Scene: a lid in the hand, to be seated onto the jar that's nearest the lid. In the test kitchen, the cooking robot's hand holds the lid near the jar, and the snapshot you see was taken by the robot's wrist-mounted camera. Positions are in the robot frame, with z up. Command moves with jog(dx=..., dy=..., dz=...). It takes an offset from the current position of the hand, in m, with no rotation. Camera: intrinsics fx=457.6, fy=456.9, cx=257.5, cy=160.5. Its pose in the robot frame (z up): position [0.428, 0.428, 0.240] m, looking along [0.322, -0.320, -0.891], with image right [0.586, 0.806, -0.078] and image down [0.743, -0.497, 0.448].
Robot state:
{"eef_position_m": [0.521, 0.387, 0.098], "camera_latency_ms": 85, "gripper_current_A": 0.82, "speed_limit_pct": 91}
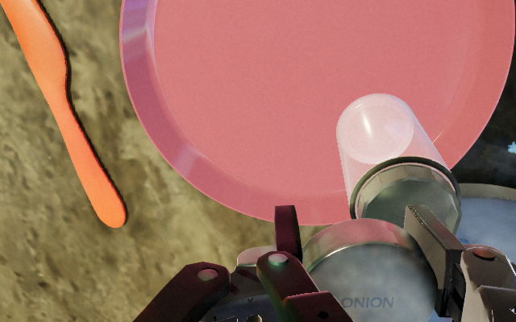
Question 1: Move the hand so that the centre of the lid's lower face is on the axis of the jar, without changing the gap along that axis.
jog(dx=0.011, dy=0.020, dz=0.000)
